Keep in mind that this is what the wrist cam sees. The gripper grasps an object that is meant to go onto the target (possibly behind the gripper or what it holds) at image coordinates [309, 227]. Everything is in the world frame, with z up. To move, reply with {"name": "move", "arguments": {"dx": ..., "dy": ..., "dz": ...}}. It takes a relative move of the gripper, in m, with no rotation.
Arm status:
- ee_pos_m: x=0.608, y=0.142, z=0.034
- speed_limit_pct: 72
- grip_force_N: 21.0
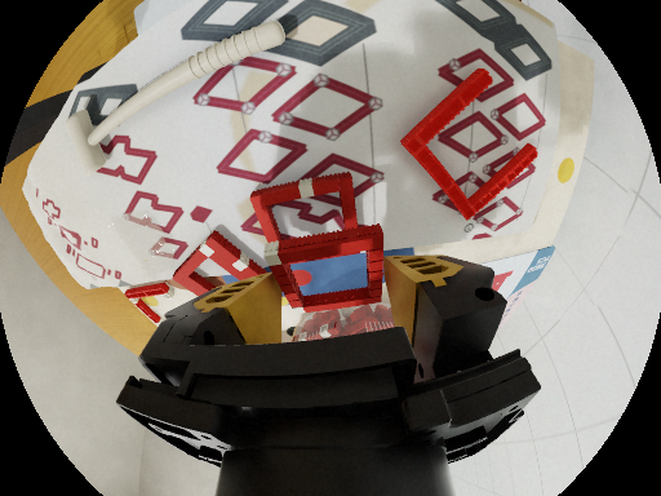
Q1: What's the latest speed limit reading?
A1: 72%
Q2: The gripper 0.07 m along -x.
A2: {"name": "move", "arguments": {"dx": -0.070, "dy": 0.000, "dz": 0.000}}
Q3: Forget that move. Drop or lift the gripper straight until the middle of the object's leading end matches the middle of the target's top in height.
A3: {"name": "move", "arguments": {"dx": 0.000, "dy": 0.000, "dz": -0.022}}
